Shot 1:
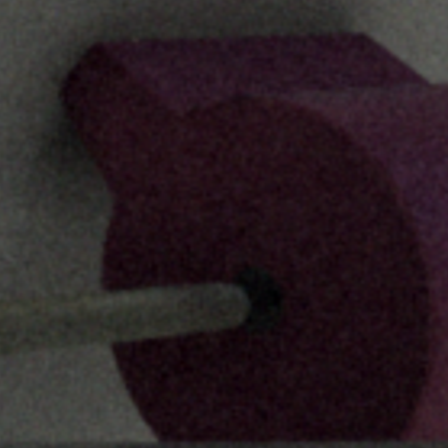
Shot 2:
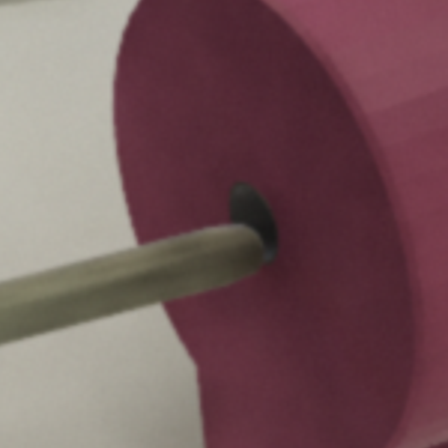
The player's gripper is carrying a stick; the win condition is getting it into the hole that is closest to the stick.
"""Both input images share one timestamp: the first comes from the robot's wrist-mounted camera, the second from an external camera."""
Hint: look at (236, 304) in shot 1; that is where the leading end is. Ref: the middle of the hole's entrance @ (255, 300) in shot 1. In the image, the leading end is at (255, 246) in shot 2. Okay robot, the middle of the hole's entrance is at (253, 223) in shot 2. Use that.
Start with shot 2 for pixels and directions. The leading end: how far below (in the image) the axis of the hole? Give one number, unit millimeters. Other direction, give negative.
1.7
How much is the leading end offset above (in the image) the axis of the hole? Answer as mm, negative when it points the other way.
-1.7
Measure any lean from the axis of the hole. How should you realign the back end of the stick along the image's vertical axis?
Tilt it down
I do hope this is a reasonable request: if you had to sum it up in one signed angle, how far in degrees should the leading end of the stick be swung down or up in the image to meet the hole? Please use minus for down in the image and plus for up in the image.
+4°
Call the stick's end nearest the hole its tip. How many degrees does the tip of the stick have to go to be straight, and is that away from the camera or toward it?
3°, away from the camera
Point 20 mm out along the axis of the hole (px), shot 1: (128, 321)
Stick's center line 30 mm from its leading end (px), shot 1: (57, 322)
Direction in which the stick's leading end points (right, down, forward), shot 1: [0.67, 0.09, 0.74]
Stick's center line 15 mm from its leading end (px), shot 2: (76, 293)
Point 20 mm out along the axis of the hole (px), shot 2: (26, 301)
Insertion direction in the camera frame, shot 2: [0.92, -0.29, 0.27]
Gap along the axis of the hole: 0.8 mm
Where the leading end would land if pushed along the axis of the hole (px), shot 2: (264, 243)
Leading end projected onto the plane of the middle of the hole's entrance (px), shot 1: (241, 303)
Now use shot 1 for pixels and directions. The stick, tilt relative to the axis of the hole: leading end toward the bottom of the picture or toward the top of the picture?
Down
